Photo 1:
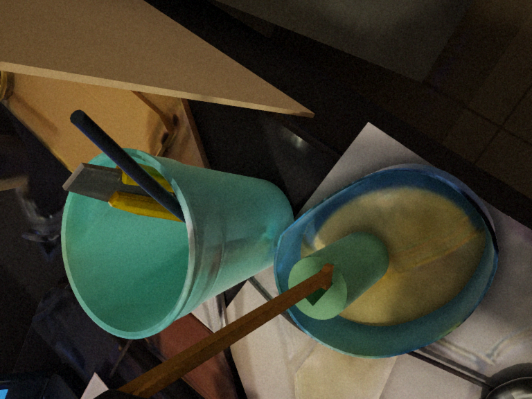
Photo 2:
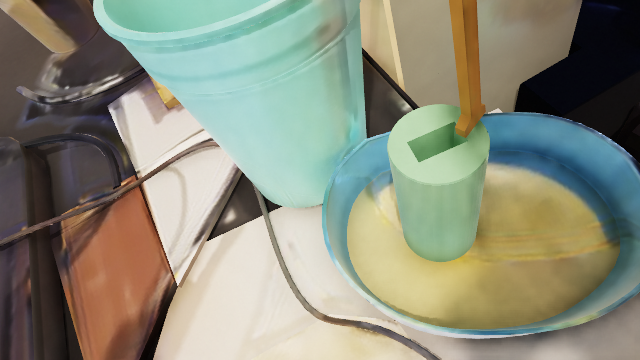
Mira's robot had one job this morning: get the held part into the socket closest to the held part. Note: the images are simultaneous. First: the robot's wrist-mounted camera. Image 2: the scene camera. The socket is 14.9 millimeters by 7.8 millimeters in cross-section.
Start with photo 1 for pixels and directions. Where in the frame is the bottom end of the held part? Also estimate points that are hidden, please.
(329, 275)

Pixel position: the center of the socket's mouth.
(316, 288)

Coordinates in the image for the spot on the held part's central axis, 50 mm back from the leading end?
(256, 320)

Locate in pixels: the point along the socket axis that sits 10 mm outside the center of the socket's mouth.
(306, 295)

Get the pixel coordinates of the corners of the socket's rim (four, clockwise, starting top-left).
(320, 269), (333, 283), (312, 306), (300, 292)

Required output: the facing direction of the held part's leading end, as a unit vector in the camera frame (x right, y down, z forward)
[0.58, -0.17, 0.80]

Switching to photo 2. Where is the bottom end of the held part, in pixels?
(470, 122)

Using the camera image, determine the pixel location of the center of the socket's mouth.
(436, 141)

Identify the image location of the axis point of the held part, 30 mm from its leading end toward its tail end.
(464, 38)

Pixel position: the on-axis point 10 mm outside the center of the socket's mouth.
(436, 119)

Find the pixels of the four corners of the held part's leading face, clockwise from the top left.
(475, 108), (486, 111), (465, 138), (455, 134)

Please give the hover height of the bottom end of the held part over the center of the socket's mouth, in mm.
3 mm

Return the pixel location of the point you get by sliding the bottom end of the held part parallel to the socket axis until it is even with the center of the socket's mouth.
(470, 128)

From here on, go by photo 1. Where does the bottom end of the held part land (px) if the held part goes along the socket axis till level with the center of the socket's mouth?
(331, 273)

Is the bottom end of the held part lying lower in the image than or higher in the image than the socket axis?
Higher

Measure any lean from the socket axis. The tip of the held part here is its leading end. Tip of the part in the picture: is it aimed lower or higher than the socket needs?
higher

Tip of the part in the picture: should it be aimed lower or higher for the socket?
lower

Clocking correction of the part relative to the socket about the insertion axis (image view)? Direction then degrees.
CW 29 deg

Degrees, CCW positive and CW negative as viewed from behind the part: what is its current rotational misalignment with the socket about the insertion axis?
29°

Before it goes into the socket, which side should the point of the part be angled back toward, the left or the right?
It should be angled back toward the left.

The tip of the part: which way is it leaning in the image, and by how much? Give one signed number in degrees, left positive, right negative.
-5°

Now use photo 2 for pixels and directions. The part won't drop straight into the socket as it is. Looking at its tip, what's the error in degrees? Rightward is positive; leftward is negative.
+6°

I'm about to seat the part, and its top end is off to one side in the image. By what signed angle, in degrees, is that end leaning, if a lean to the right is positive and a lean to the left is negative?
-6°
